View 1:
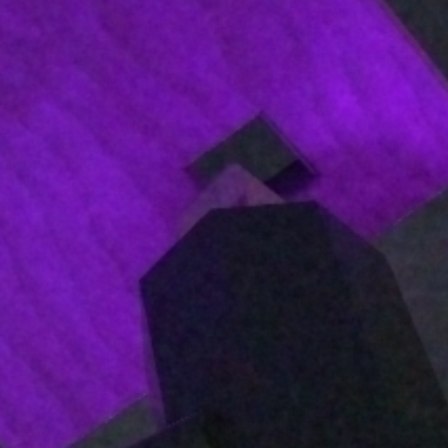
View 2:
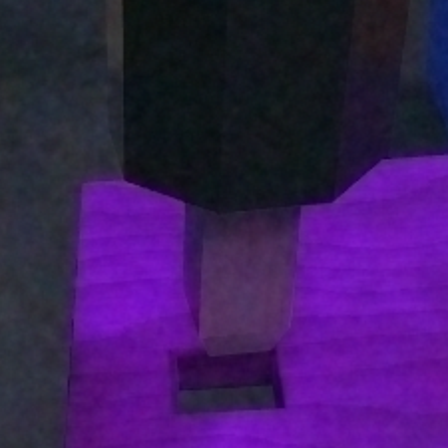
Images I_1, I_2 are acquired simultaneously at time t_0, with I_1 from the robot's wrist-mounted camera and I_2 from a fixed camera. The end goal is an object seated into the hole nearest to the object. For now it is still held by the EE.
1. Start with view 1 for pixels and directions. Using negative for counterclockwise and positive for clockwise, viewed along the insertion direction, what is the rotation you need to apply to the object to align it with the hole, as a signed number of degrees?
+9°

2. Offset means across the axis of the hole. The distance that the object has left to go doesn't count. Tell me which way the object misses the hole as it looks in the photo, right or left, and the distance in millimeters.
Left, 3 millimeters

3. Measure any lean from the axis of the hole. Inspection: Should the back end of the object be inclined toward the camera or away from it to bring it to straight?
The back end should be inclined 4° away from the camera.

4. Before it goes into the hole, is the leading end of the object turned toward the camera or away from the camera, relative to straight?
away
